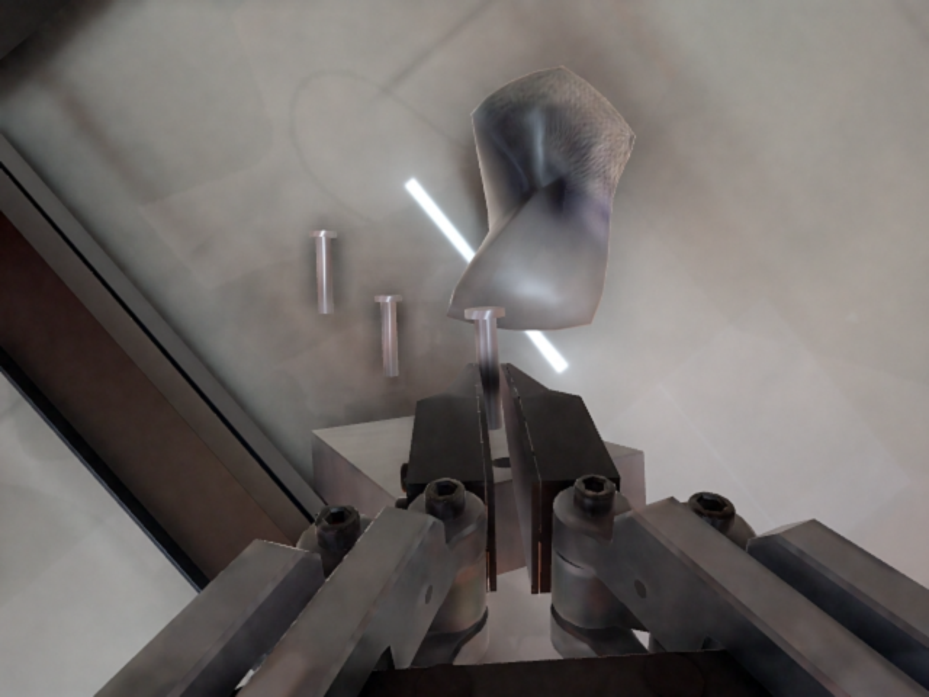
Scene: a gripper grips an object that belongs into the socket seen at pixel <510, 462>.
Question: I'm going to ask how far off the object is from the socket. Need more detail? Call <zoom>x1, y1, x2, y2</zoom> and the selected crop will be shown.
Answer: <zoom>360, 270, 560, 470</zoom>
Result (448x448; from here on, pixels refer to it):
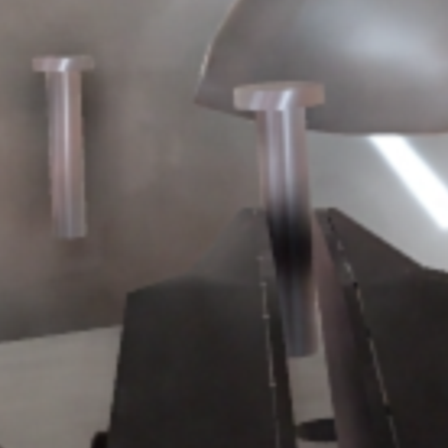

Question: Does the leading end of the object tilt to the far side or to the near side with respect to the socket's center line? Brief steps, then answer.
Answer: If it were straight, the object would be seen about 78° from end-on
It's seen about 72° from end-on
Its back end leans 78 - 72 = 6° to the near side, so its leading end points to the far side
=> Far side

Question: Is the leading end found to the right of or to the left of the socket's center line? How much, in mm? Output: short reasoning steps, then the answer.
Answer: Leading end at [295, 350], socket at [335, 429]
Gap along the axis ≈ 6.7 mm
Pushed straight in, it lands at [298, 408]
Its miss has a component of 35.9 px left
Scale that way ≈ 9.15 px/mm
Offset = 35.9 / 9.15 = 3.9 mm
=> Left, 3.9 mm

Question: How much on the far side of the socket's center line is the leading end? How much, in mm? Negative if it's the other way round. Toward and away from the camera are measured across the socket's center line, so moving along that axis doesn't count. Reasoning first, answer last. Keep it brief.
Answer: Leading end at [295, 350], socket at [335, 429]
Gap along the axis ≈ 6.7 mm
Pushed straight in, it lands at [298, 408]
Its miss has a component of 22.4 px to the far side
Scale that way ≈ 2.36 px/mm
Offset = 22.4 / 2.36 = 9.5 mm
=> 9.5
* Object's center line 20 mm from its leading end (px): [284, 176]
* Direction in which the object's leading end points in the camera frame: [0.07, 0.98, 0.16]
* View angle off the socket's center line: 75°
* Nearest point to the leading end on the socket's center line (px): [332, 366]
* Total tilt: 6°
